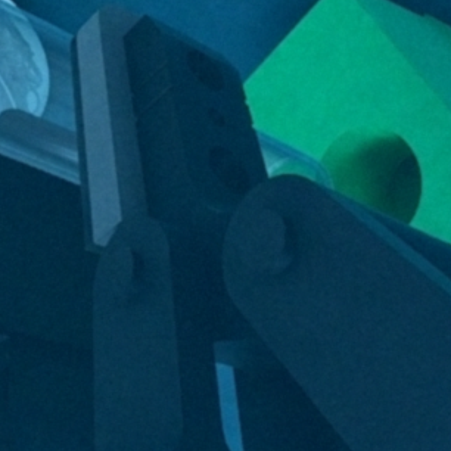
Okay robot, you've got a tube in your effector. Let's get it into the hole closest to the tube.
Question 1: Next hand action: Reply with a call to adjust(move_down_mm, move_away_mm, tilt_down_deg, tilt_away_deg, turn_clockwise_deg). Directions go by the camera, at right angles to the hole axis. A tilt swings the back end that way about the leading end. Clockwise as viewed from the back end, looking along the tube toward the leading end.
adjust(-6.6, -11.2, 10, -6, 0)
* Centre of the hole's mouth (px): (364, 185)
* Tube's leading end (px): (290, 208)
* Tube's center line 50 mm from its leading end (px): (63, 105)
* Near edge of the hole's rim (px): (420, 195)
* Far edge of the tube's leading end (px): (252, 200)
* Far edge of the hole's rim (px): (315, 176)
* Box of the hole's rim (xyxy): [314, 125, 421, 247]
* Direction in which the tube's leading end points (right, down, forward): [0.79, 0.39, 0.48]
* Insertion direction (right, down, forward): [0.77, 0.21, 0.59]
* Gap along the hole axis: 4.5 mm
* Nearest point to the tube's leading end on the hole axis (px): (349, 182)
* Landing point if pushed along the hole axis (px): (306, 211)
